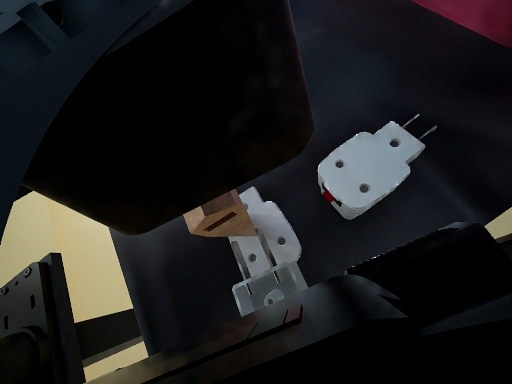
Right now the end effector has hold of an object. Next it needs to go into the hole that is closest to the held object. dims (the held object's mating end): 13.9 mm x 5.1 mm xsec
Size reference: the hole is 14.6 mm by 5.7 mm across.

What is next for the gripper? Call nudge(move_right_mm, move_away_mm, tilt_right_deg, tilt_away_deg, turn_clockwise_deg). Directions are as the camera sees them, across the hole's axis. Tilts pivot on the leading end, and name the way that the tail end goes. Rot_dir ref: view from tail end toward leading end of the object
nudge(-7.1, -4.9, 4, -4, 7)
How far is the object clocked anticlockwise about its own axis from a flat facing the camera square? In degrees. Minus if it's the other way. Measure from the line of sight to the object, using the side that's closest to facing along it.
22.7
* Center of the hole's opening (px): [220, 222]
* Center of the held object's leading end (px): [245, 235]
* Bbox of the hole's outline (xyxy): [202, 211, 237, 231]
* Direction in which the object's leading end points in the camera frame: [-0.39, -0.86, 0.34]
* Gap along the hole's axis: 8.5 mm
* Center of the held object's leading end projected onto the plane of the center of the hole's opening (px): [237, 218]
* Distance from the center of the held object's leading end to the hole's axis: 8.6 mm
